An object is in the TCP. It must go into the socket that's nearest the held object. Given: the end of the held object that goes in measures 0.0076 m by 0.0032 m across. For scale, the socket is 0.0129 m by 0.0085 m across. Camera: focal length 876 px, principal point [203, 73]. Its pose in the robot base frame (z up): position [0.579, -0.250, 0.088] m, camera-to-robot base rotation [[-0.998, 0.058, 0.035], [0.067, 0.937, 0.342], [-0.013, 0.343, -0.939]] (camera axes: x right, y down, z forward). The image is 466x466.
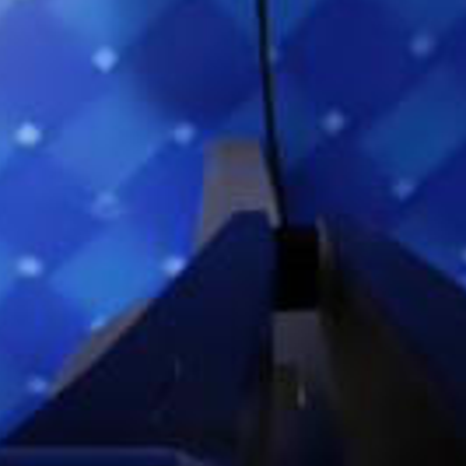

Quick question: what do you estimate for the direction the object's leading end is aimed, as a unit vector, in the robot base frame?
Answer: [0.05, 0.99, -0.15]
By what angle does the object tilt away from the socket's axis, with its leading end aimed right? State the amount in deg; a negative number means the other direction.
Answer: -3
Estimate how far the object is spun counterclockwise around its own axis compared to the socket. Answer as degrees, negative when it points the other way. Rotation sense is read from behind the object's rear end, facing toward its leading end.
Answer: 2
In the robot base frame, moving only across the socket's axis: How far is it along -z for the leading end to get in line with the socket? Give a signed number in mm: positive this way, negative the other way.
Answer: -1.9
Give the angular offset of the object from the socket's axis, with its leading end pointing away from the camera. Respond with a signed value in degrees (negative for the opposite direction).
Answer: 8
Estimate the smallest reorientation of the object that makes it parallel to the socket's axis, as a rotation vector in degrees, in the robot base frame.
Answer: [8, 0, 3]
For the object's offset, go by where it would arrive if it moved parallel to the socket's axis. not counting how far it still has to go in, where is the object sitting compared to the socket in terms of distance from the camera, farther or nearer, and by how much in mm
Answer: farther, 2.1 mm
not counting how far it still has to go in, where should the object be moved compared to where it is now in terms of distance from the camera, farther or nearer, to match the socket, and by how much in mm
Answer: nearer, 2.1 mm
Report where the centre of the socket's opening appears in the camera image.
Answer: [250, 387]
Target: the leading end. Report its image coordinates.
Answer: [291, 304]
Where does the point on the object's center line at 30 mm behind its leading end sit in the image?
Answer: [300, 93]
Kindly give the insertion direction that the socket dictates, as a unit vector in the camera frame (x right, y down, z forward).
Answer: [0.07, 0.94, 0.34]
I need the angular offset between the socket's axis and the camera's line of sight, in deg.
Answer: 50°
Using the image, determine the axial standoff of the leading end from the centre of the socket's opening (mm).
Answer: 10.8 mm
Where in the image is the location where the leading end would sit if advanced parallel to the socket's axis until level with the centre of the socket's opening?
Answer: [294, 375]
